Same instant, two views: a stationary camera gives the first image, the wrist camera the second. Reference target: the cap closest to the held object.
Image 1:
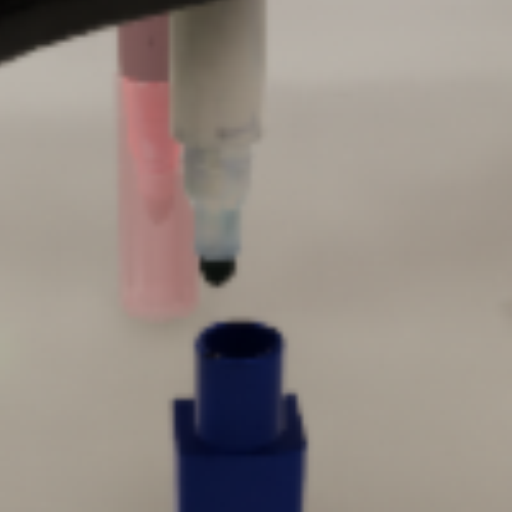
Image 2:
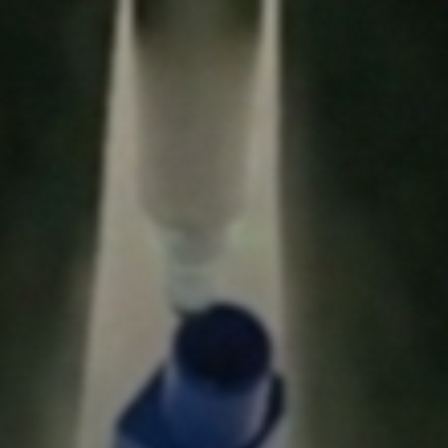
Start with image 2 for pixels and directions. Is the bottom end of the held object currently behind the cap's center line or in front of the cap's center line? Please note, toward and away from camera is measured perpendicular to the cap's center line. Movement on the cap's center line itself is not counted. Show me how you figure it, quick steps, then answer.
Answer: Image 2: leading end at (190, 312), cap at (222, 345)
Image 1: leading end at (217, 284), cap at (239, 340)
Let g be the gap along the axis, d the offset away from image 2's camera, and s the offset to the right in image 2
s ≈ -3.1 mm
In image 2 it looks 2.0 mm out along the axis: 0.51 g + 0.86 d + 0.02 s = 2.0
In image 1 it looks 5.6 mm out along the axis: 0.87 g + 0.27 d - 0.41 s = 5.6
Solving: g = 5.2 mm, d = -0.7 mm
Final answer: in front
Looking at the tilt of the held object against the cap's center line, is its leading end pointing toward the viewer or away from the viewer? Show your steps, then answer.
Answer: Leading end at (190, 312)
30 mm back along its center line: (196, 50)
If it were straight, that would be at (223, 71)
The difference has a component of 18.4 px away from the viewer
At about 10.77 px/mm, that's 18.4 / 10.77 = 1.7 mm
Its tail end leans asin(1.7 / 30) = 3° that way, so its leading end points toward the viewer
Final answer: toward
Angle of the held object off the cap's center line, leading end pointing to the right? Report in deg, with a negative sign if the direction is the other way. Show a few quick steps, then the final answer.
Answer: Leading end at (190, 312)
30 mm back along its center line: (196, 50)
If it were straight, that would be at (223, 71)
The difference has a component of 30.8 px to the left
At about 14.22 px/mm, that's 30.8 / 14.22 = 2.2 mm
Its tail end leans asin(2.2 / 30) = 4° that way, so its leading end points to the right
Final answer: 4
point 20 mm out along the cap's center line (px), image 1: (240, 156)
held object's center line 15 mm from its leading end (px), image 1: (218, 141)
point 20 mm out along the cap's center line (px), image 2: (246, 203)
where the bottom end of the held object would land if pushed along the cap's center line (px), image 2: (185, 346)
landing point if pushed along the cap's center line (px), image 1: (217, 329)
